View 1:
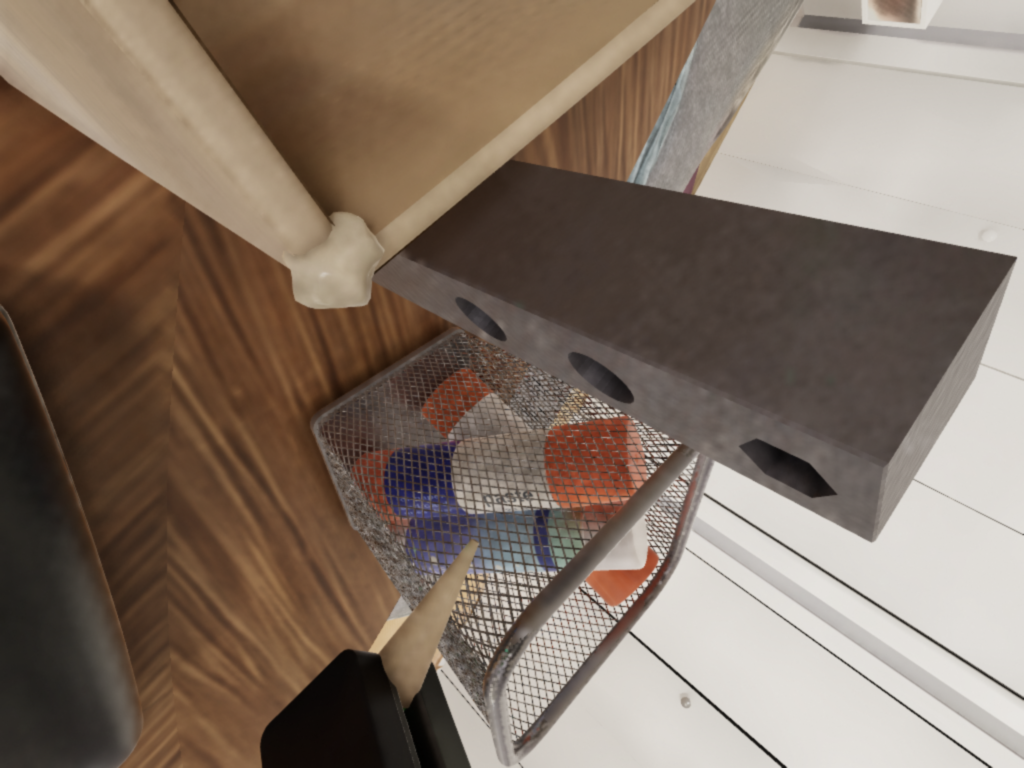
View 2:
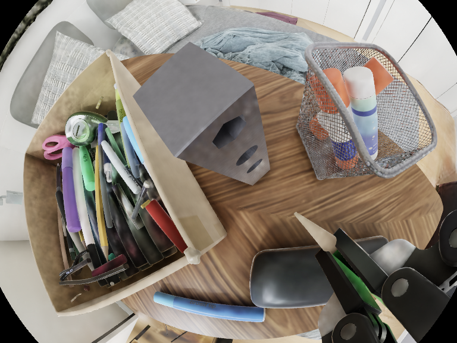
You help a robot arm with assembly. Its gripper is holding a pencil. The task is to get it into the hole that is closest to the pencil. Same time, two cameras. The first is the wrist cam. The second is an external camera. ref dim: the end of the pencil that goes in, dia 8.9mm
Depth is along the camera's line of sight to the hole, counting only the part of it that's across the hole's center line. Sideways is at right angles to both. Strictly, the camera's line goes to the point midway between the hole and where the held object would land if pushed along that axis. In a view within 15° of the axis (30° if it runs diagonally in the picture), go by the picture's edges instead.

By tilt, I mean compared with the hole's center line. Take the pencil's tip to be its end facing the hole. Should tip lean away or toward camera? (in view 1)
away

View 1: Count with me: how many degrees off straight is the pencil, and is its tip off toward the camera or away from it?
5 degrees, toward the camera.

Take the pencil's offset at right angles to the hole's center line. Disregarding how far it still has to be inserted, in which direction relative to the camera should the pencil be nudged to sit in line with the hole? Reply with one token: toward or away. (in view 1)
away

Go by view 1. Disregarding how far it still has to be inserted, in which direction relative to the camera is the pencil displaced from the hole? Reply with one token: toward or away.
toward

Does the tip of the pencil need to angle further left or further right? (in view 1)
Further right

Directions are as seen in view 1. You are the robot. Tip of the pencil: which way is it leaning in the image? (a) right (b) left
b

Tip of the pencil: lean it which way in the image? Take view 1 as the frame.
Right
